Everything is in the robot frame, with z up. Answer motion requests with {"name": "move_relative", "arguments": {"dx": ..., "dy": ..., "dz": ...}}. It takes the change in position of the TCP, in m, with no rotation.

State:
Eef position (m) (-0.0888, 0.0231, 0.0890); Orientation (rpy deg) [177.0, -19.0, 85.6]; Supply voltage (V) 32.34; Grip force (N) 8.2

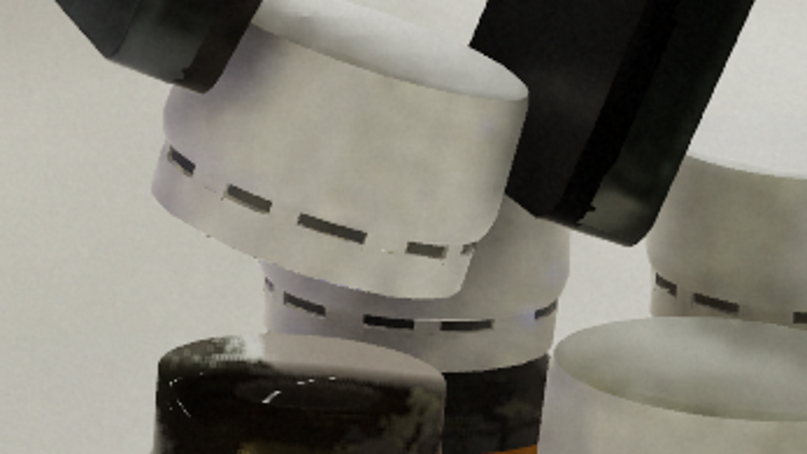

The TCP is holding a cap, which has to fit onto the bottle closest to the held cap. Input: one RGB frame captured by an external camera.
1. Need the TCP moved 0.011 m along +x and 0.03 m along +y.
{"name": "move_relative", "arguments": {"dx": 0.0110, "dy": 0.0300, "dz": 0.0000}}
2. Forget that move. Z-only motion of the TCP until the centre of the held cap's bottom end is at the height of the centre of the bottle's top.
{"name": "move_relative", "arguments": {"dx": 0.0000, "dy": 0.0000, "dz": -0.0083}}
